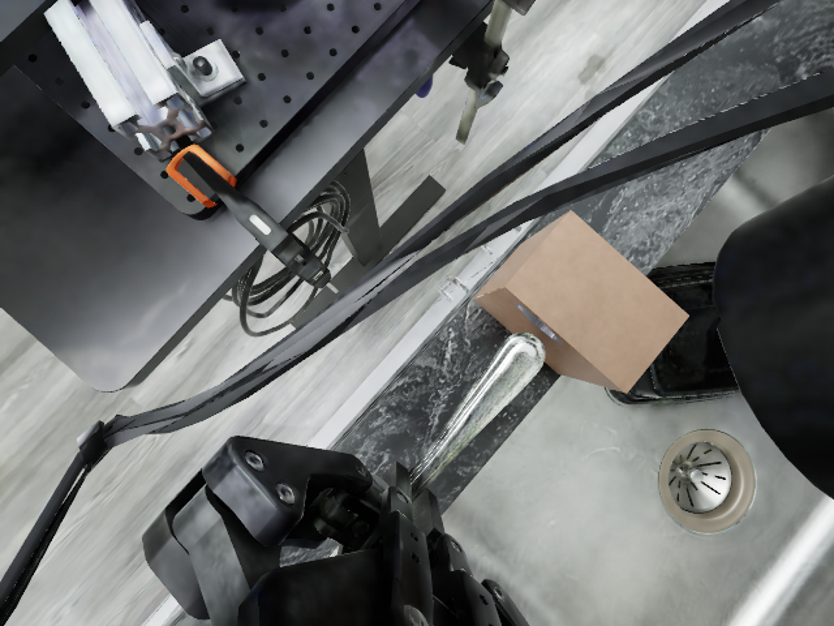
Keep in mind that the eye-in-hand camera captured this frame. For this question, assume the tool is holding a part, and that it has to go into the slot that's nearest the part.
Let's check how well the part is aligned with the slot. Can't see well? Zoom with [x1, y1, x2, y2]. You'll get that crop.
[440, 250, 620, 430]
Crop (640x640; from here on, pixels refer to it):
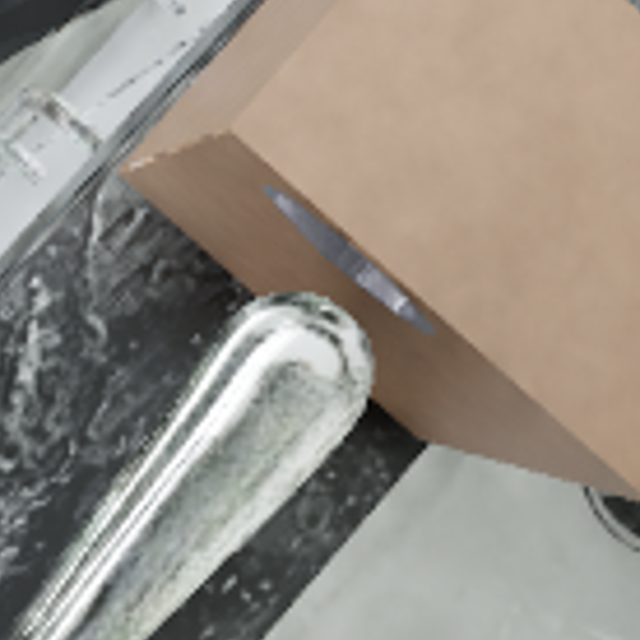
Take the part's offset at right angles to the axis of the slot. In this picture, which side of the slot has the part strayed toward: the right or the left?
It has strayed toward the right.
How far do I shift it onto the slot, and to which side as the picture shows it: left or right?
4.4 mm to the left
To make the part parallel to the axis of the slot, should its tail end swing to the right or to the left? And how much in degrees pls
0°
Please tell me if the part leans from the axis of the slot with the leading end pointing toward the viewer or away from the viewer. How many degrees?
1° toward
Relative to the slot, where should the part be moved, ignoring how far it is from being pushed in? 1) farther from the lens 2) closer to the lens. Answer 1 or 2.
1
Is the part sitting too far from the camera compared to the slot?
No
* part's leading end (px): (345, 313)
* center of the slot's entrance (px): (348, 259)
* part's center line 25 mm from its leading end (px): (226, 452)
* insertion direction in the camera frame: [0.66, -0.75, 0.07]
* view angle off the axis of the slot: 75°
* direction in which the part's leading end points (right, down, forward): [0.66, -0.75, 0.04]
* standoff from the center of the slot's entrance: 8.6 mm
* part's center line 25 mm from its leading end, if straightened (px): (228, 452)
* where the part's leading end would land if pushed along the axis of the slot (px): (385, 265)
